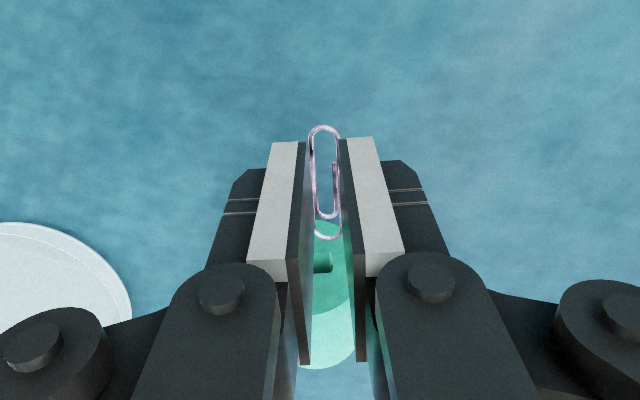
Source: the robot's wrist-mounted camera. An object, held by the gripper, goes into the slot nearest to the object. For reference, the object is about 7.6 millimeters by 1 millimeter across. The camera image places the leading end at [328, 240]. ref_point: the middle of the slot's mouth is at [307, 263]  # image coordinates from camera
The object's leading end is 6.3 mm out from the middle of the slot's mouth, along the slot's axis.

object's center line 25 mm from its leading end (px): [322, 142]
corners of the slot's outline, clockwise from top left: [281, 255], [332, 251], [333, 272], [281, 275]
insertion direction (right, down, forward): [0.06, 0.65, 0.76]
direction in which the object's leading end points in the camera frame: [0.06, 0.83, 0.56]
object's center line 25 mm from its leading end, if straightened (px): [322, 163]
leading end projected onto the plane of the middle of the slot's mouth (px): [329, 255]

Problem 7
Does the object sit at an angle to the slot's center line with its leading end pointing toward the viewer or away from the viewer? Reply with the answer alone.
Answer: toward

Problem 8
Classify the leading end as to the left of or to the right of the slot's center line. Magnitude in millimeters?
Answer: right, 5.6 mm

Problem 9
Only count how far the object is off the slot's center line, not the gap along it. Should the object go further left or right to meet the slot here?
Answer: left

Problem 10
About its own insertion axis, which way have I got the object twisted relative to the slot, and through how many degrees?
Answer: Clockwise, through 13 degrees.

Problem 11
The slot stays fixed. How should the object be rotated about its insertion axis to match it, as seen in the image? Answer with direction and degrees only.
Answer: counterclockwise 13 degrees

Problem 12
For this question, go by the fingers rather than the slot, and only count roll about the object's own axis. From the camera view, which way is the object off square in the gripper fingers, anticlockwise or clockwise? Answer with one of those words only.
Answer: clockwise

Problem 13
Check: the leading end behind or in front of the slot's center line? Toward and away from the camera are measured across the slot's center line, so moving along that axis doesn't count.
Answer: behind

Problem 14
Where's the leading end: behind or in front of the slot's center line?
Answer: behind
